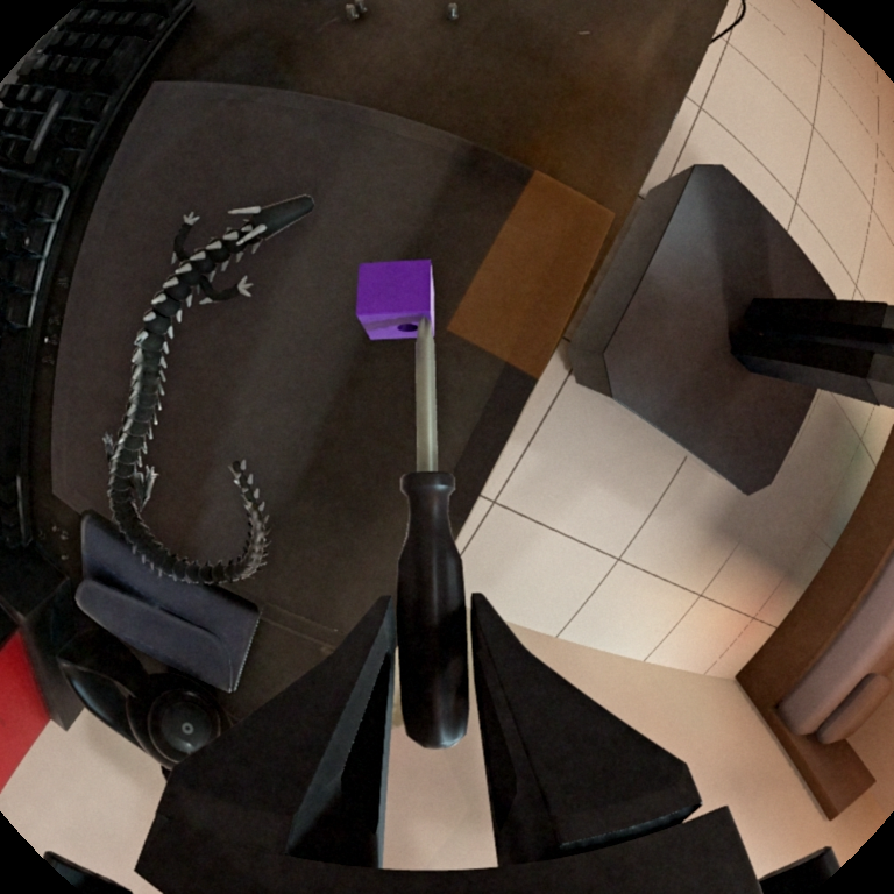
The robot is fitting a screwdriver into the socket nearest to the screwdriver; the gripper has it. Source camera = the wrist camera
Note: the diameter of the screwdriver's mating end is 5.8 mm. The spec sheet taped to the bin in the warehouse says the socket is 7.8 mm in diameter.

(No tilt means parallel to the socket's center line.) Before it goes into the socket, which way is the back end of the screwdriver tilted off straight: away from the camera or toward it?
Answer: The back end is tilted 11° toward the camera.

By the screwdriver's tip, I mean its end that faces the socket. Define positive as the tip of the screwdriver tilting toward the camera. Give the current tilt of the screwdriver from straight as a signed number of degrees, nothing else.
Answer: -11

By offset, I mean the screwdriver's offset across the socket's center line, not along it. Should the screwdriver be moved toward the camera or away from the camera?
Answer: away from the camera

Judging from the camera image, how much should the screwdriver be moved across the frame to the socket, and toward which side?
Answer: 5.6 mm toward the left

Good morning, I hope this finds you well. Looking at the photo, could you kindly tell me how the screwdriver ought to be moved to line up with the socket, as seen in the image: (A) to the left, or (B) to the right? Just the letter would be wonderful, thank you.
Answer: A
